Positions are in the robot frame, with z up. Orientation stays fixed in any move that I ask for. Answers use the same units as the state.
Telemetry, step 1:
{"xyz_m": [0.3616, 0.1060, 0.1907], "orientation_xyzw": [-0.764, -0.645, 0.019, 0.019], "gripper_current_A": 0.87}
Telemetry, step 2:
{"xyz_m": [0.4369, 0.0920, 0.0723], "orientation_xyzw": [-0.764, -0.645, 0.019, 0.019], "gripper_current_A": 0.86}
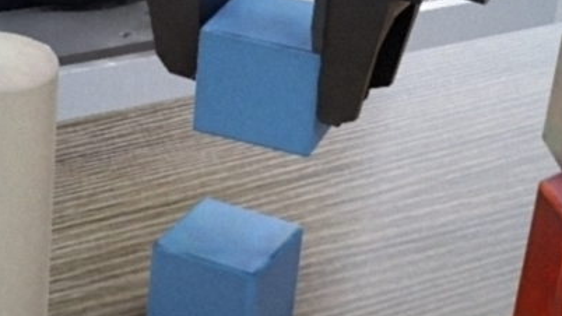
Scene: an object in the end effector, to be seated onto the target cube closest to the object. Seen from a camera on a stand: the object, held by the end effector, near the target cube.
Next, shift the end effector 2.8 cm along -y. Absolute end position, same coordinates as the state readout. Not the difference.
[0.4369, 0.0640, 0.0723]

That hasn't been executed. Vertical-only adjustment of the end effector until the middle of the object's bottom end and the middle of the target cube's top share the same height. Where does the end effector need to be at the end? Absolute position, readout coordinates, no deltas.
[0.4369, 0.0920, 0.0381]

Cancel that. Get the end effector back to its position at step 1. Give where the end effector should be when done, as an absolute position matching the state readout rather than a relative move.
[0.3616, 0.1060, 0.1907]
